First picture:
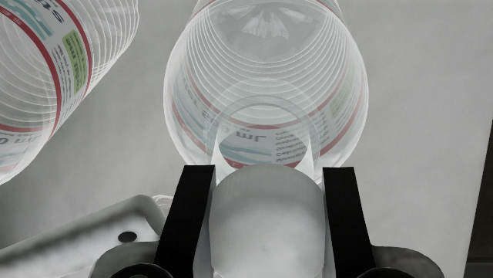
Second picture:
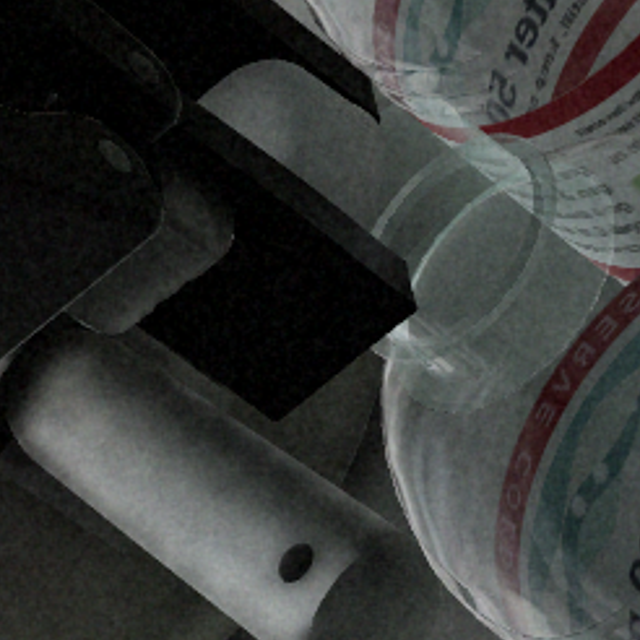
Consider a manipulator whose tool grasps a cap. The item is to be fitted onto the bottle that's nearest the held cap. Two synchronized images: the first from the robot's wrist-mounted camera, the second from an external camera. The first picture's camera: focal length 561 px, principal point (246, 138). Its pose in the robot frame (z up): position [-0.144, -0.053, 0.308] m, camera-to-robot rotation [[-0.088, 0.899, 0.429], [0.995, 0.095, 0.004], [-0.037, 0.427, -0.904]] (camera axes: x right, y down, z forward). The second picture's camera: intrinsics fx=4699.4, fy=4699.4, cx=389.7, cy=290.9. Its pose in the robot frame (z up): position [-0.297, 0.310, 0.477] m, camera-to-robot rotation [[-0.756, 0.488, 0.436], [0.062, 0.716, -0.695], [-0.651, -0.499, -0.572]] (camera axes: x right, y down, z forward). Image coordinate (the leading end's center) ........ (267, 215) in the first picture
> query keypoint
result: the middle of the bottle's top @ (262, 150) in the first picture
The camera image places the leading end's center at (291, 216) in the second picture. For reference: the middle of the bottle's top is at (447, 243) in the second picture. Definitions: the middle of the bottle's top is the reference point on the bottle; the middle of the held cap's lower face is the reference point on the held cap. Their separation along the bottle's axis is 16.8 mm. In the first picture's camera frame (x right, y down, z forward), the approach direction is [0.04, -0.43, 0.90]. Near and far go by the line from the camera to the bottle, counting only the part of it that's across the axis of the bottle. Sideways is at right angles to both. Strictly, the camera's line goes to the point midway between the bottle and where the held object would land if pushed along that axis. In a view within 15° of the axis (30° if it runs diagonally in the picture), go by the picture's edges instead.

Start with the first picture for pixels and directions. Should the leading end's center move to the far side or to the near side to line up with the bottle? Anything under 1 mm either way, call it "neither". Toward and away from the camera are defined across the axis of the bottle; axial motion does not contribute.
Near side

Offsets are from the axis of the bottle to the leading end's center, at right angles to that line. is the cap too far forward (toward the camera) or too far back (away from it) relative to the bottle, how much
too far back, 8.2 mm

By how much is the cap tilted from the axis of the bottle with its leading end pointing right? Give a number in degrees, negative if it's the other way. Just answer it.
1

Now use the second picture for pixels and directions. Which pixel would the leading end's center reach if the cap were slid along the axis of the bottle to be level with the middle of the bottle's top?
(393, 294)

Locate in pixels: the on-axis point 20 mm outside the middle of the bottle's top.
(326, 148)

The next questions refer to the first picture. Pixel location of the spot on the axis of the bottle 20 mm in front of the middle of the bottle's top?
(261, 191)

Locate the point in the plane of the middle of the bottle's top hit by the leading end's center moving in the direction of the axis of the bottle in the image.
(268, 179)

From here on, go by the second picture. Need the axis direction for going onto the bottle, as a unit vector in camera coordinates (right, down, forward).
[0.65, 0.50, 0.57]

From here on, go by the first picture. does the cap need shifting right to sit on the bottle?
no

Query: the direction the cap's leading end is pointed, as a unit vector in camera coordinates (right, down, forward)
[0.05, -0.46, 0.88]

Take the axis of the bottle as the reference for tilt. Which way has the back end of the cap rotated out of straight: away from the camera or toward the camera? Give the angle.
Away from the camera, 2°

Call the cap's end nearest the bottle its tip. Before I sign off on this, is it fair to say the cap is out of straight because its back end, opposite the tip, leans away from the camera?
Yes

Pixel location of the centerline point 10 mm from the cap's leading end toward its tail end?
(266, 243)

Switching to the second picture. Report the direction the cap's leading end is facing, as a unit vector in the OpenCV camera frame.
[0.68, 0.49, 0.54]

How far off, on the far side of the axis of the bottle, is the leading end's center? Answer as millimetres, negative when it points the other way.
2.4

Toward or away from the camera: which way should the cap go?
Toward the camera
